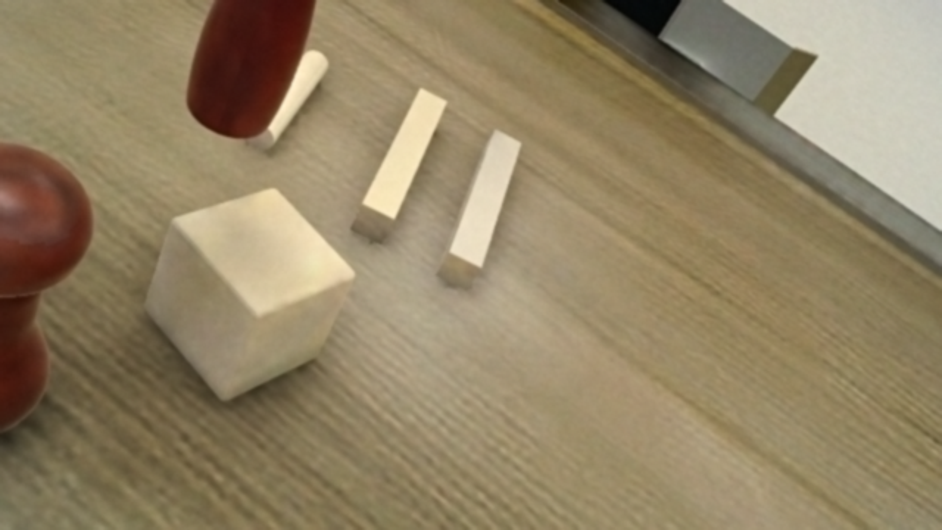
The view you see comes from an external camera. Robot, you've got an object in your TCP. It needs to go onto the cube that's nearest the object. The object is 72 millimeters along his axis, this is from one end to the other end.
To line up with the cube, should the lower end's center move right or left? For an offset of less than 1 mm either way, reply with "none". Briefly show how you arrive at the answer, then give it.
Lower end at [227, 111], cube at [267, 245]
Gap along the axis ≈ 24.1 mm
Pushed straight on, it lands at [198, 198]
Its miss has a component of 81.3 px left
Scale that way ≈ 4.84 px/mm
Offset = 81.3 / 4.84 = 16.8 mm
=> Right
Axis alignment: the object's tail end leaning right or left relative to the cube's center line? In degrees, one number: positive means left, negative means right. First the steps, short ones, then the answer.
Lower end at [227, 111]
20 mm back along its center line: [257, 30]
If it were straight, that would be at [256, 28]
The difference has a component of 2.1 px right
At about 5.6 px/mm, that's 2.1 / 5.6 = 0.4 mm
Its tail end leans asin(0.4 / 20) = 1° that way, so its lower end points left
=> -1
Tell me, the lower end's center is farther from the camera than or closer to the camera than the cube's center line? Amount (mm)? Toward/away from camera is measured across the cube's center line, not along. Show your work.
Lower end at [227, 111], cube at [267, 245]
Gap along the axis ≈ 24.1 mm
Pushed straight on, it lands at [198, 198]
Its miss has a component of 19.7 px farther from the camera
Scale that way ≈ 3.11 px/mm
Offset = 19.7 / 3.11 = 6.3 mm
=> 6.3 mm farther
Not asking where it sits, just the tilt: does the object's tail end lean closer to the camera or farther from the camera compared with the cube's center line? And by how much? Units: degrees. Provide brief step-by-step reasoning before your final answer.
If it were straight, the object would be seen about 54° from end-on
It's seen about 53° from end-on
Its tail end leans 54 - 53 = 1° closer to the camera, so its lower end points farther from the camera
=> 1° closer
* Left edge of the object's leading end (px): [186, 94]
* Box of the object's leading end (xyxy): [184, 82, 269, 141]
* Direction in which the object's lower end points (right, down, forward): [-0.43, 0.65, 0.63]
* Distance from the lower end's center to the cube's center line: 17.9 mm
